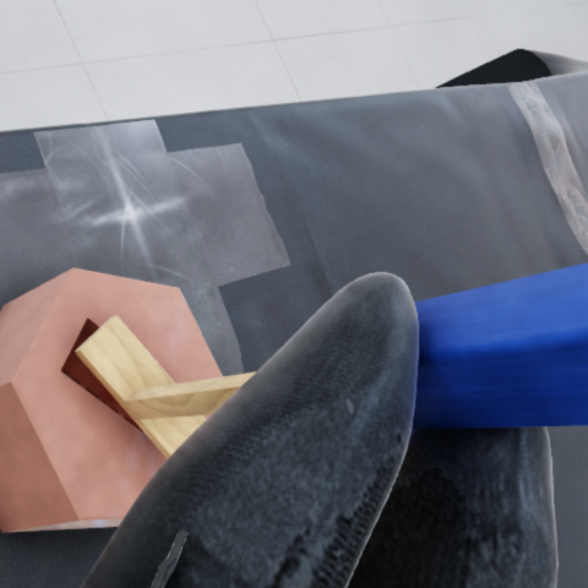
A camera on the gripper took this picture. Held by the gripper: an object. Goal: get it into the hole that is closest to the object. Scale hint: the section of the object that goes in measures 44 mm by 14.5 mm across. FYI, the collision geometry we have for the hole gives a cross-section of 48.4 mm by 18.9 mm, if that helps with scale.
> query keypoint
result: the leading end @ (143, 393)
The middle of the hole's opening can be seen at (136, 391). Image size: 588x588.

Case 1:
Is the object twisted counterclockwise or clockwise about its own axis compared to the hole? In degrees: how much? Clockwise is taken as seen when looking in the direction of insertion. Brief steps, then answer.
Across its leading end, its midline runs from (92, 334) to (193, 450)
Matched to the hole, that would run from (79, 350) to (204, 434)
So it's rolled about 15° clockwise
=> Clockwise, 15°
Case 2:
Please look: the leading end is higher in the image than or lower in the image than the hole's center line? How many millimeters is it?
Lower, 1.2 mm
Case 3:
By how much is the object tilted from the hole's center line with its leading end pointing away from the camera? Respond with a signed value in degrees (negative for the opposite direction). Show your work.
If it were straight, the object would be seen about 40° from end-on
It's seen about 22° from end-on
Its rear end leans 40 - 22 = 18° closer to the camera, so its leading end points farther from the camera
=> 18
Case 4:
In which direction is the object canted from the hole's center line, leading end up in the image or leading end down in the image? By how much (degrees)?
Up, 3°
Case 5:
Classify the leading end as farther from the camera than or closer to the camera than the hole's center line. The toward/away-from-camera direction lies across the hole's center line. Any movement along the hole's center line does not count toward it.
Closer
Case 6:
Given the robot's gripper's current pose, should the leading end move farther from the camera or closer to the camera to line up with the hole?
Farther
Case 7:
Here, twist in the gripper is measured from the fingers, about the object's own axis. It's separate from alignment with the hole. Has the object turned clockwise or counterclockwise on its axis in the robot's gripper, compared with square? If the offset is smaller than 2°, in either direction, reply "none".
Clockwise
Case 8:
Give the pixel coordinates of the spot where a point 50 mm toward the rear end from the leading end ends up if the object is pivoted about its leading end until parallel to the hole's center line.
(272, 352)
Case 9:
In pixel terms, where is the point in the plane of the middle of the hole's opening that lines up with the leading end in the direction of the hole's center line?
(124, 399)
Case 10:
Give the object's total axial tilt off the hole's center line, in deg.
18°
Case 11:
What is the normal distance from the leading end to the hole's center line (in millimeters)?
5.0 mm
